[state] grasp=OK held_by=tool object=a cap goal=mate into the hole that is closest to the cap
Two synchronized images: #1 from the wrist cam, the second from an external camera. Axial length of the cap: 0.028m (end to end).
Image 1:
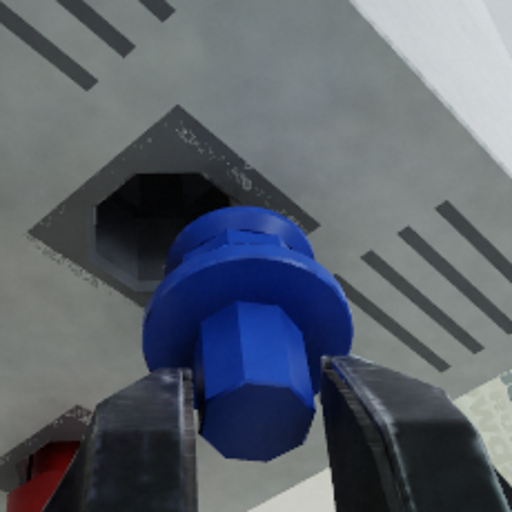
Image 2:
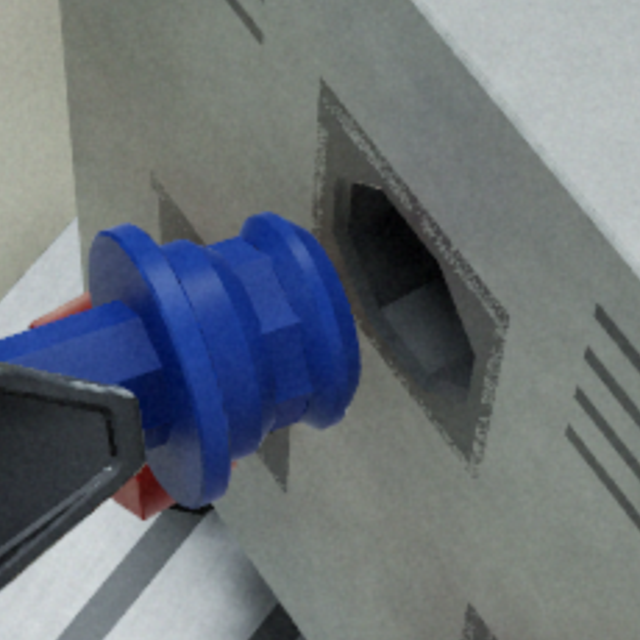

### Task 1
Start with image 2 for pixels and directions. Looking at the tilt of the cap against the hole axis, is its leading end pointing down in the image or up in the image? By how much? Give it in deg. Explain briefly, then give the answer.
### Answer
Leading end at (320,311)
10 mm back along its center line: (206,350)
If it were straight, that would be at (214,369)
The difference has a component of 20.5 px up in the image
At about 12.64 px/mm, that's 20.5 / 12.64 = 1.6 mm
Its back end leans asin(1.6 / 10) = 9° that way, so its leading end points down in the image
Answer: Down, 9°

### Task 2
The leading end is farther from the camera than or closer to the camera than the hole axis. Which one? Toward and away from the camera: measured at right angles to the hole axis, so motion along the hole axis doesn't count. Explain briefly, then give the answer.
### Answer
Image 2: leading end at (320,311), hole at (403,288)
Image 1: leading end at (238,261), hole at (166,232)
Let g be the gap along the axis, d the offset away from image 2's camera, and s the offset downward in image 2
s ≈ -1.6 mm
In image 2 it looks 6.7 mm out along the axis: 0.94 g + 0.34 d = 6.7
In image 1 it looks 8.4 mm across the axis (right is positive): -0.96 d + 0.27 s = 8.4
Solving: g = 10.5 mm, d = -9.2 mm
Answer: Closer

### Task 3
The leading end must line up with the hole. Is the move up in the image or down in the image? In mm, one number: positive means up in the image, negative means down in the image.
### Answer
-1.6
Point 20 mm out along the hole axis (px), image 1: (174,348)
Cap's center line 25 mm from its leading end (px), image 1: (254,403)
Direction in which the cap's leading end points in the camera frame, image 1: [-0.04, -0.65, 0.76]
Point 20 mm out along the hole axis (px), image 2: (202,398)
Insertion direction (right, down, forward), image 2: [0.85, -0.47, 0.25]
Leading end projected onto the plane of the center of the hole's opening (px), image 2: (427,253)
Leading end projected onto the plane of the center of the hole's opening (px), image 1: (230,204)

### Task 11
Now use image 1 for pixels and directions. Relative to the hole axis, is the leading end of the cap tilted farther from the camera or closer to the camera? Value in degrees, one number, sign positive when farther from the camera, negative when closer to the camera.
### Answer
+9

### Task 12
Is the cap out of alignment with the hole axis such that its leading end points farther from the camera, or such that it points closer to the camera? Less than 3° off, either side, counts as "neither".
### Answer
Farther
